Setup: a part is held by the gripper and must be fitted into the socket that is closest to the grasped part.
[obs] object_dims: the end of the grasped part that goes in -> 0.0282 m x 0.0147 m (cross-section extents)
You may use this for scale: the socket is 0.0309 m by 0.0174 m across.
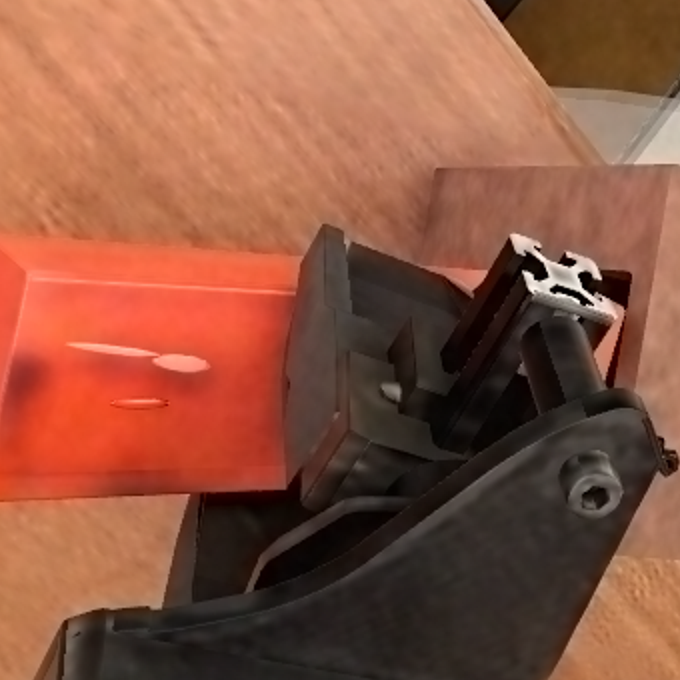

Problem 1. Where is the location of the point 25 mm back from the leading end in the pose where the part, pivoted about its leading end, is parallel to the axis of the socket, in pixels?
(439, 354)
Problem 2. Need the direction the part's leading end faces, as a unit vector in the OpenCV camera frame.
[0.75, 0.05, 0.66]
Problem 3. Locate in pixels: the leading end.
(573, 377)
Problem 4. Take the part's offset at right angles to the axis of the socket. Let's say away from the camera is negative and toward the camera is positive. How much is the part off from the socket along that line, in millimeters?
+2.1 mm
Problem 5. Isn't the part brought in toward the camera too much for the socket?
Yes
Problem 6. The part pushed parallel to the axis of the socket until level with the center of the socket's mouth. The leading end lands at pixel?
(586, 379)
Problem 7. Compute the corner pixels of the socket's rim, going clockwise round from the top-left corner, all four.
(561, 266), (633, 271), (599, 474), (529, 456)
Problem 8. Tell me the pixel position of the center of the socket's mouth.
(579, 366)
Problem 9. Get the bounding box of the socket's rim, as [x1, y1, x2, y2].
[529, 266, 633, 474]
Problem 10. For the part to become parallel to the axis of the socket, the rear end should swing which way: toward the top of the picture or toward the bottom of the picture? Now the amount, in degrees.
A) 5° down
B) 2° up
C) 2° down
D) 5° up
D
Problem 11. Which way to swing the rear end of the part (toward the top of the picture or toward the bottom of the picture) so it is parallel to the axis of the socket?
up
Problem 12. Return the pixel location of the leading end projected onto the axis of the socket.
(567, 364)
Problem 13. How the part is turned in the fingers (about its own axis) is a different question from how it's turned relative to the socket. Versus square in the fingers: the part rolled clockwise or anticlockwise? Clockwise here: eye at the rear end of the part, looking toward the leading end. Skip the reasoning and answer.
anticlockwise
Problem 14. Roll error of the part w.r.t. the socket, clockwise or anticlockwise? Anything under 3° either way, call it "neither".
clockwise
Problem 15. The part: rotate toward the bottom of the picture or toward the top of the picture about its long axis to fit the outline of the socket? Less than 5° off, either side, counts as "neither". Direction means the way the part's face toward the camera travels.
up
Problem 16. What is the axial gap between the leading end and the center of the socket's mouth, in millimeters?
2.6
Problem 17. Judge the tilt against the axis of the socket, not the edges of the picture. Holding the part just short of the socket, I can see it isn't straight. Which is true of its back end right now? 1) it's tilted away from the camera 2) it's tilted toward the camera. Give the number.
2
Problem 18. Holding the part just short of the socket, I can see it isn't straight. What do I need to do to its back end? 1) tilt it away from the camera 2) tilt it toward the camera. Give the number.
1
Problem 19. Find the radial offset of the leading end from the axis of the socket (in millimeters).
2.7
